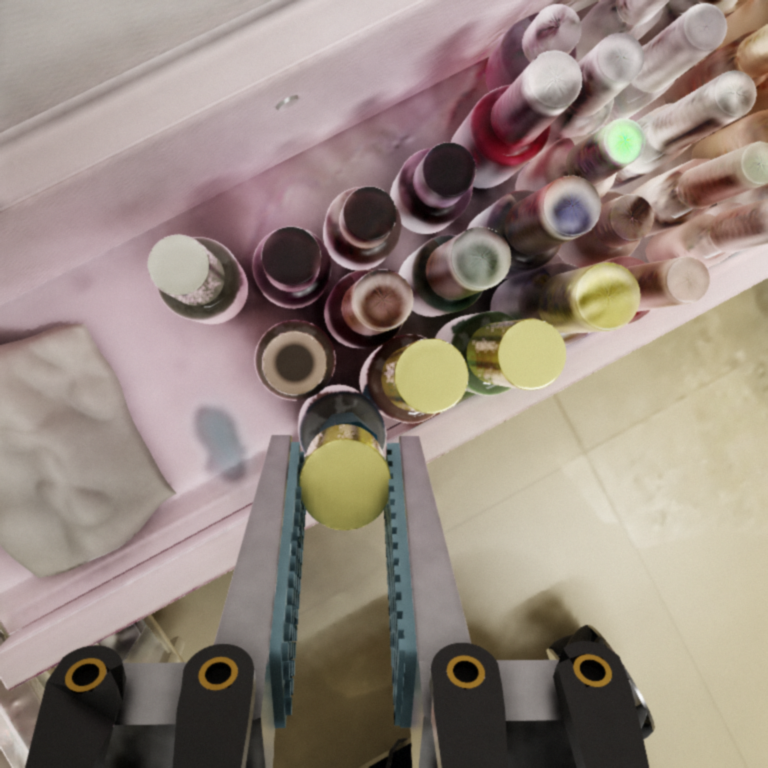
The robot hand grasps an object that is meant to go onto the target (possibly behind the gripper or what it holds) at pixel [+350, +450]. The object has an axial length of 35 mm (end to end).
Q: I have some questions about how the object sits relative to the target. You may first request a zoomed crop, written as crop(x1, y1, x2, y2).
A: crop(270, 420, 390, 540)
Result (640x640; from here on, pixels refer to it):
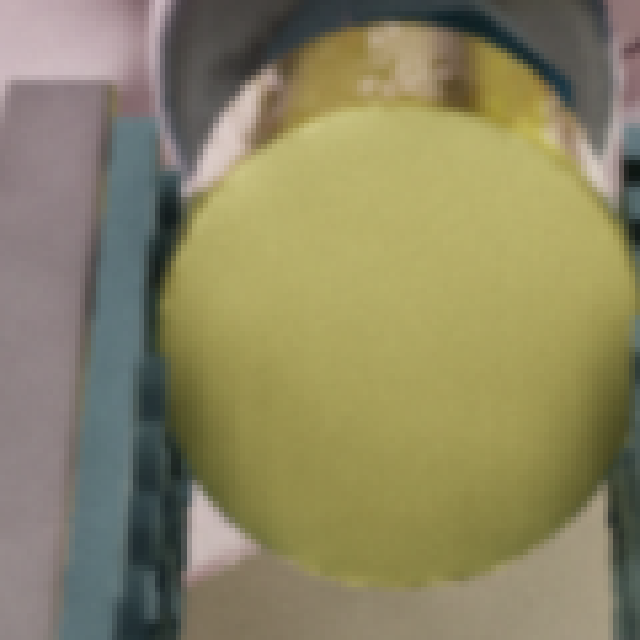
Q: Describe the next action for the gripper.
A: Tilt the object's tail end 3 deg to the right, pivoting on its leading end. Move the object 0.0023 m to the right and 0.0025 m toward the top of the picture. Then guide it straight on.
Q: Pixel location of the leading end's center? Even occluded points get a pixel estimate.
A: (397, 231)
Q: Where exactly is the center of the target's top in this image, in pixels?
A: (431, 160)
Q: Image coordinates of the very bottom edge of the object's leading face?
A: (398, 440)
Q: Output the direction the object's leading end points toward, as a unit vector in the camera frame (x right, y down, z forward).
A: [-0.06, -0.03, 1.00]
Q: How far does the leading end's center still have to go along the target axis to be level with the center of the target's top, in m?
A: Unclear when looking along the axis: roughly 0.0000 to 0.0140 m. A side view would help.
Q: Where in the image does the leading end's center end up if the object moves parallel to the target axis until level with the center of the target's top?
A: (388, 207)
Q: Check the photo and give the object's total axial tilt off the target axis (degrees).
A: 3 deg
